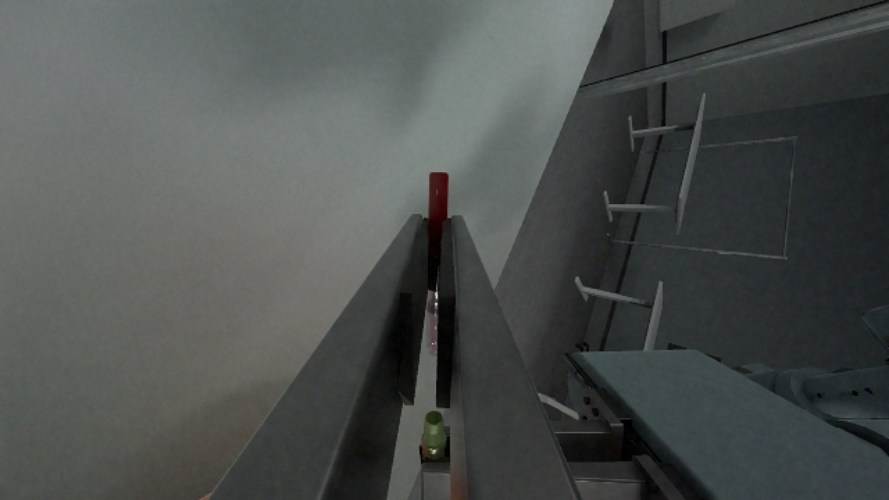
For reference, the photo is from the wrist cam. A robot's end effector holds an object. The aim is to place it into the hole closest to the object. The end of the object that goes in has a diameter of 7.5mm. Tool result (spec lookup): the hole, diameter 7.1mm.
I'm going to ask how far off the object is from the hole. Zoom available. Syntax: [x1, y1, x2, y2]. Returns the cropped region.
[300, 270, 530, 500]
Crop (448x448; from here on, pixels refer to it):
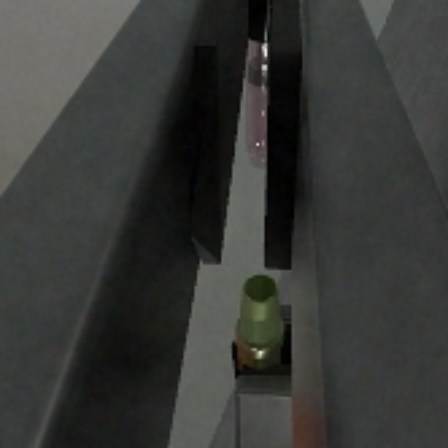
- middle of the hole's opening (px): (260, 288)
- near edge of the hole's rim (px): (260, 301)
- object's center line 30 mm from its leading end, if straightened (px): (263, 23)
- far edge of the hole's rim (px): (260, 275)

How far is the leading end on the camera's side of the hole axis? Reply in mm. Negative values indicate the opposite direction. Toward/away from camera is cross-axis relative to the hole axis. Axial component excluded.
1.6

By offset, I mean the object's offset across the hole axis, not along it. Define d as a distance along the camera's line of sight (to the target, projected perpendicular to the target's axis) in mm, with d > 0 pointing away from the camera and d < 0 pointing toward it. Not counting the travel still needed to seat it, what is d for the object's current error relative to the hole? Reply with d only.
-1.6
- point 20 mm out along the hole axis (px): (260, 207)
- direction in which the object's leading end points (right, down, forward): [-0.03, 0.95, 0.31]
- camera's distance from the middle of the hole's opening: 13.6 cm
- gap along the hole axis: 32.4 mm

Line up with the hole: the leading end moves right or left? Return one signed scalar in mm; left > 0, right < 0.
0.1
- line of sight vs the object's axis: 50 degrees
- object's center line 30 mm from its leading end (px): (264, 31)

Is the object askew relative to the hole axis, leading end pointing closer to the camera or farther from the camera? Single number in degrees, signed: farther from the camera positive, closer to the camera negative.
9

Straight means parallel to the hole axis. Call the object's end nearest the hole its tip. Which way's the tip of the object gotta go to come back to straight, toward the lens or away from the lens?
Toward

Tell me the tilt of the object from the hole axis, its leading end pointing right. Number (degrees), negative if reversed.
-1
